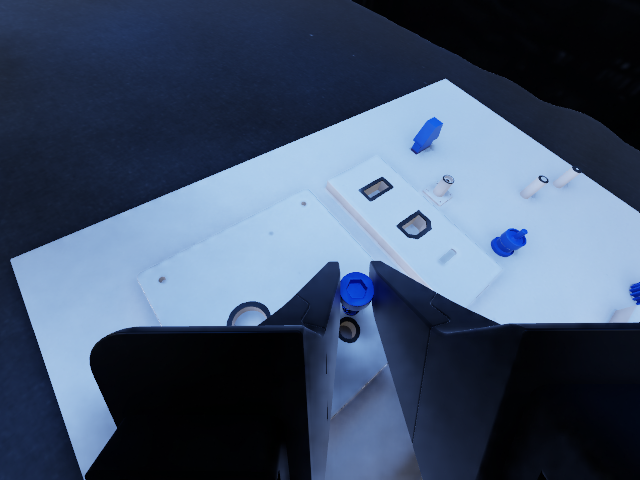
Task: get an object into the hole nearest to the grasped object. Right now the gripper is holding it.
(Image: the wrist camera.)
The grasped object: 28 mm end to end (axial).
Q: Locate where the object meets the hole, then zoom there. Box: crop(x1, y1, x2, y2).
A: crop(310, 270, 410, 370)
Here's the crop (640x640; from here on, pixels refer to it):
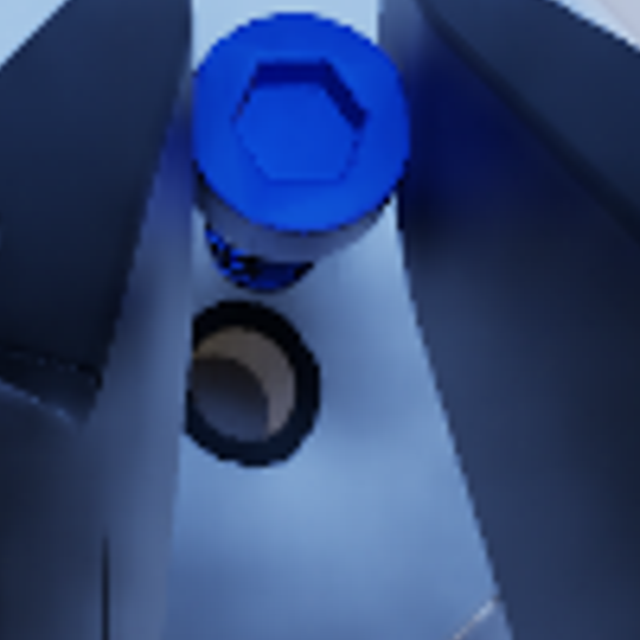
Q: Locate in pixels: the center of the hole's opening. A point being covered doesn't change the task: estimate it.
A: (243,382)
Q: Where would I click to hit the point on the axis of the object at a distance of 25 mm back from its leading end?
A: (289,133)
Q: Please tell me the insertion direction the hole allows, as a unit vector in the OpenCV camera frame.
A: [-0.13, 0.50, 0.86]
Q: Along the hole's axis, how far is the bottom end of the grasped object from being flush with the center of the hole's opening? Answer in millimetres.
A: 21.8 mm
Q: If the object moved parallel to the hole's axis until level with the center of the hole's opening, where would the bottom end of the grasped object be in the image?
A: (201,312)
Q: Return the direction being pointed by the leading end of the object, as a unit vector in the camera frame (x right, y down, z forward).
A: [0.04, 0.45, 0.89]
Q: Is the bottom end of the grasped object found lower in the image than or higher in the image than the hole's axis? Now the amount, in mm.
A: Higher, 5.4 mm
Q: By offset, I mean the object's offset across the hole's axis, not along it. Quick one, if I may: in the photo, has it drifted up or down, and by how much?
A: Up, 5.4 mm
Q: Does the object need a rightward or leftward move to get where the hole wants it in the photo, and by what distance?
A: Rightward, 3.2 mm
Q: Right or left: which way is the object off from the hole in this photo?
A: It's off to the left.
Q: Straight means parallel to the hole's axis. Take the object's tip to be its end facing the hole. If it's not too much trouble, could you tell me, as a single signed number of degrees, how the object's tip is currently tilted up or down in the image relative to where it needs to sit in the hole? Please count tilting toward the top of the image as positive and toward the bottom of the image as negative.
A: +4°
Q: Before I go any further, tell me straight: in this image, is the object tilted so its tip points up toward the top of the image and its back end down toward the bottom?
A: Yes
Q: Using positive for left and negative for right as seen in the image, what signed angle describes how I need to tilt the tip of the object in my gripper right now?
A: 10°
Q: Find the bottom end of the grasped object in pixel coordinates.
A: (263,233)
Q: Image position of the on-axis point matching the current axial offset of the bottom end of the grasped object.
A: (312,311)
